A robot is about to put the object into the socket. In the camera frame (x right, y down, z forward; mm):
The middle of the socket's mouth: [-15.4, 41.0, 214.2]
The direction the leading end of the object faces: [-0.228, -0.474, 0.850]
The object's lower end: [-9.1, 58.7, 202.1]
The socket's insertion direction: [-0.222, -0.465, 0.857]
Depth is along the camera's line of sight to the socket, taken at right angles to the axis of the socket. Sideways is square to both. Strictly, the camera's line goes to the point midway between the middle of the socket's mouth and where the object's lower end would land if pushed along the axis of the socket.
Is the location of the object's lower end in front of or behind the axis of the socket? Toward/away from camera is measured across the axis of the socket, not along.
Behind
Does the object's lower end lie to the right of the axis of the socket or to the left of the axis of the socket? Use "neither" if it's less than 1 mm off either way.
neither
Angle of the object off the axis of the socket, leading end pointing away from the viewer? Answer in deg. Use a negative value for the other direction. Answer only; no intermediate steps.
-1
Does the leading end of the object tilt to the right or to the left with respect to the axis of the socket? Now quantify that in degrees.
0°
